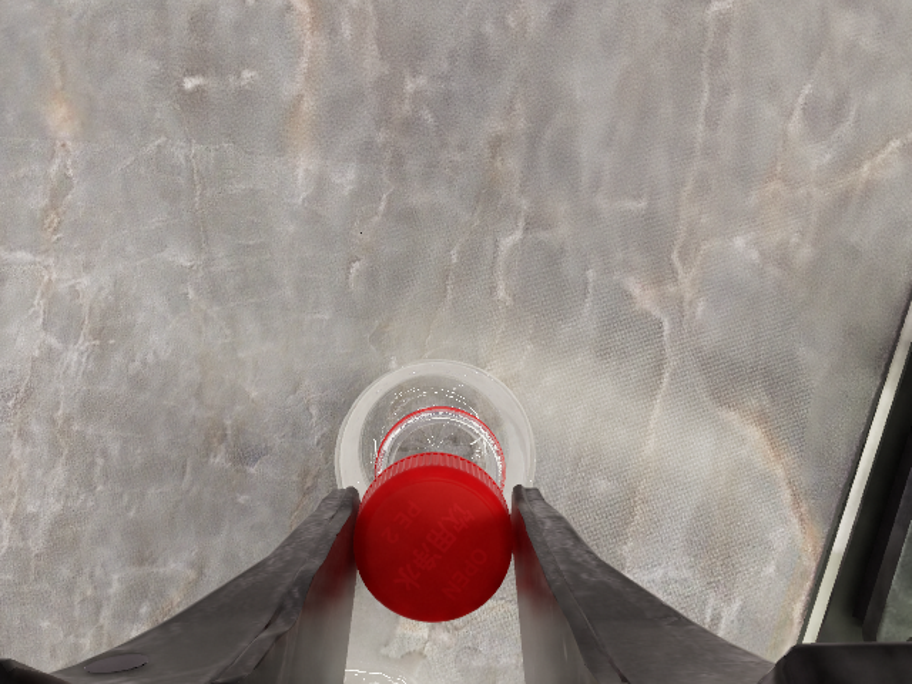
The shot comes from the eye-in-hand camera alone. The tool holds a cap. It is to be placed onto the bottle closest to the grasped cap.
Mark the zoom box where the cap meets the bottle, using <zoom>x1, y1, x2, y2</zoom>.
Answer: <zoom>260, 324, 620, 684</zoom>
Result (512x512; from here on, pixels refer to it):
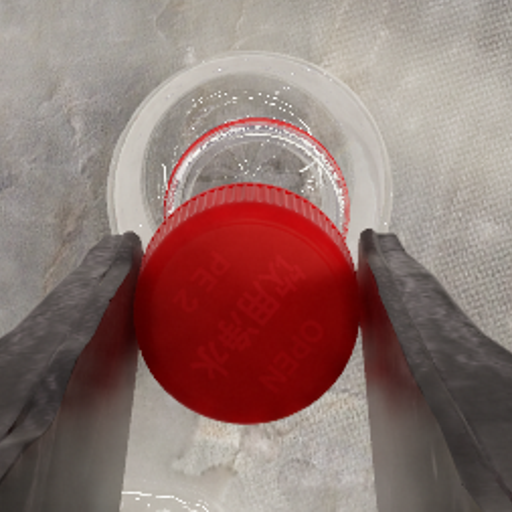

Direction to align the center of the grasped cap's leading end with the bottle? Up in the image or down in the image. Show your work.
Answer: Leading end at (247, 290), bottle at (258, 216)
Gap along the axis ≈ 11.2 mm
Pushed straight on, it lands at (246, 279)
Its miss has a component of 63.2 px down in the image
Scale that way ≈ 7.2 px/mm
Offset = 63.2 / 7.2 = 8.8 mm
Answer: Up

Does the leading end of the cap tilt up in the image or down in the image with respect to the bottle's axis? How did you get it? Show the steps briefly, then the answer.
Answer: Leading end at (247, 290)
10 mm back along its center line: (247, 314)
If it were straight, that would be at (248, 301)
The difference has a component of 13.0 px down in the image
At about 8.39 px/mm, that's 13.0 / 8.39 = 1.5 mm
Its rear end leans asin(1.5 / 10) = 9° that way, so its leading end points up in the image
Answer: Up
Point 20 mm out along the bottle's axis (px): (261, 227)
